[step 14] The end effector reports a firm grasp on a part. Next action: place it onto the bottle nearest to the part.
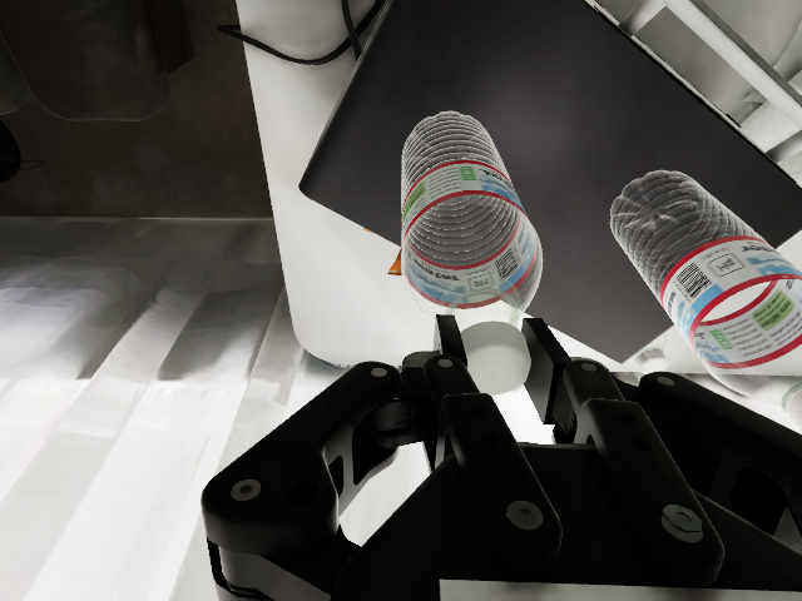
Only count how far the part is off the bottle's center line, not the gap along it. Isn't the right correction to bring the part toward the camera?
Yes

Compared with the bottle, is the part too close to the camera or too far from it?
Too far
